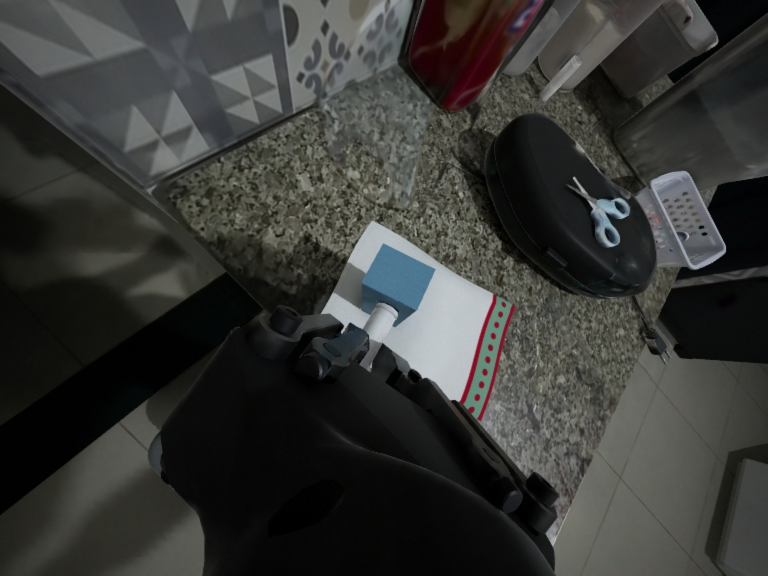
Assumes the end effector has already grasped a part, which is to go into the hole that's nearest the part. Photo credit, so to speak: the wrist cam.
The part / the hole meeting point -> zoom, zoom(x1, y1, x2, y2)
zoom(330, 270, 430, 370)
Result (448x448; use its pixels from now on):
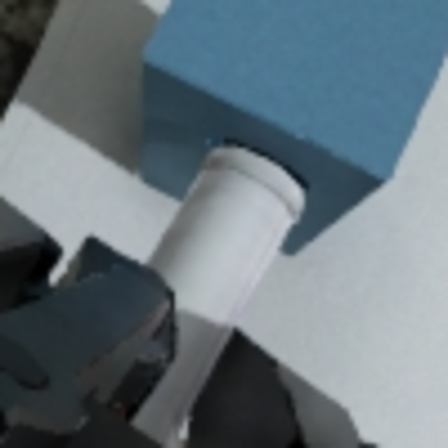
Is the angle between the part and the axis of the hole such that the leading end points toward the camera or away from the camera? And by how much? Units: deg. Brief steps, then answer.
If it were straight, the part would be seen about 78° from end-on
It's seen about 67° from end-on
Its rear end leans 78 - 67 = 11° toward the camera, so its leading end points away from the camera
Final answer: away, 11°
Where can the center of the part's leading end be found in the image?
x=257, y=177
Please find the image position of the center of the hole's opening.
x=258, y=164
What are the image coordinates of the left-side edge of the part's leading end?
x=209, y=150
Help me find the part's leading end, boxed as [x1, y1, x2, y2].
[209, 144, 306, 209]
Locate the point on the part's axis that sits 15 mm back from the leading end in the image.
x=214, y=252
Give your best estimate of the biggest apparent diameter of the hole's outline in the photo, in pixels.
113 px
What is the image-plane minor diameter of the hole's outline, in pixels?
25 px
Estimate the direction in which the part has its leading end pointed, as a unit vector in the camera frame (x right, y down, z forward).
[0.46, -0.76, 0.45]
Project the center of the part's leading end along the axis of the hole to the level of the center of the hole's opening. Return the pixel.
x=265, y=162
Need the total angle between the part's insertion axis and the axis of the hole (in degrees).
11°
